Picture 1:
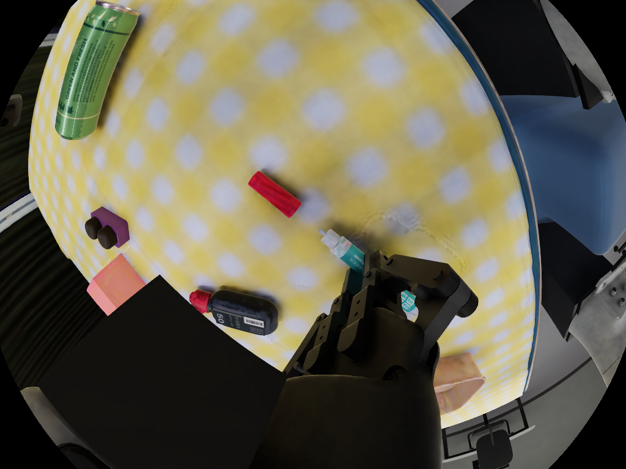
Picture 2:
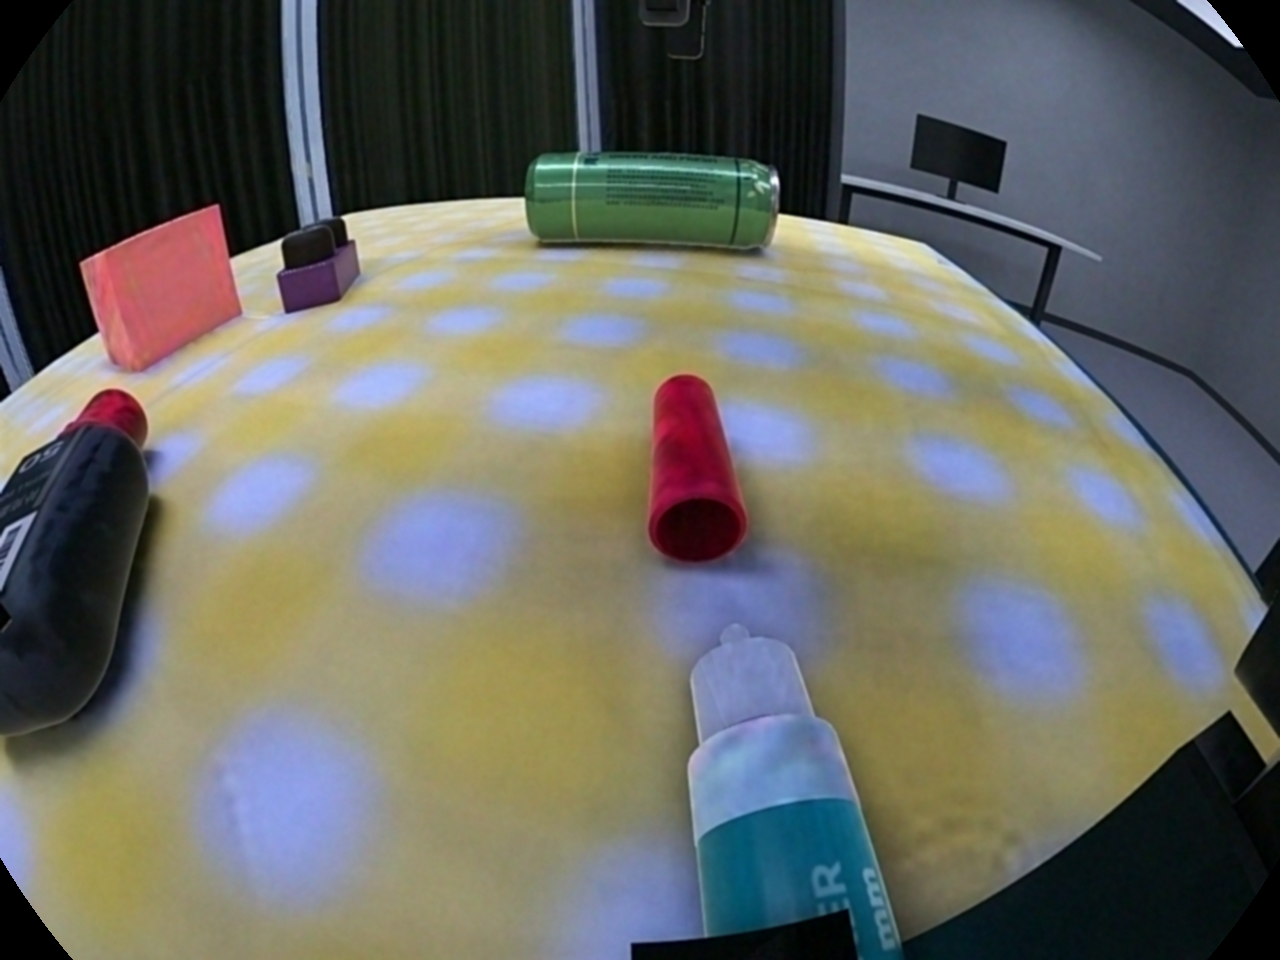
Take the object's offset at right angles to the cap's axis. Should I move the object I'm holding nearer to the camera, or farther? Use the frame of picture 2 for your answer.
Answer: I should move it farther.
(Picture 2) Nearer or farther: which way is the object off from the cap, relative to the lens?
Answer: Nearer
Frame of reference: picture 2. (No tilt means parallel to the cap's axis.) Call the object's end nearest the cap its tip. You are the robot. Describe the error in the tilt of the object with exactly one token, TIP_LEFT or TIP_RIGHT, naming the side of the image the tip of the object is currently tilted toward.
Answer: TIP_LEFT
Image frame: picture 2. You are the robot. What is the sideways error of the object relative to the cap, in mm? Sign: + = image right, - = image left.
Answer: +3 mm
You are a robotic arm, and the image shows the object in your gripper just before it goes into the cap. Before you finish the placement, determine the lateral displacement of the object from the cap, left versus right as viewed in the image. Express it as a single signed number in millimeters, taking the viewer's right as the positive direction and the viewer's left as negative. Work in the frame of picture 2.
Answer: +3 mm
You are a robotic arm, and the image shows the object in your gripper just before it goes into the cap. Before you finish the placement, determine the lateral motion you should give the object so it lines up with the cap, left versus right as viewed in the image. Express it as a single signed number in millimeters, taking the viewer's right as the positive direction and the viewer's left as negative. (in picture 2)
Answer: -3 mm
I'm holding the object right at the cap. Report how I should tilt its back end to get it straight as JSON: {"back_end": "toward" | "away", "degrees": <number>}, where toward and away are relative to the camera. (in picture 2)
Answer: {"back_end": "away", "degrees": 7}
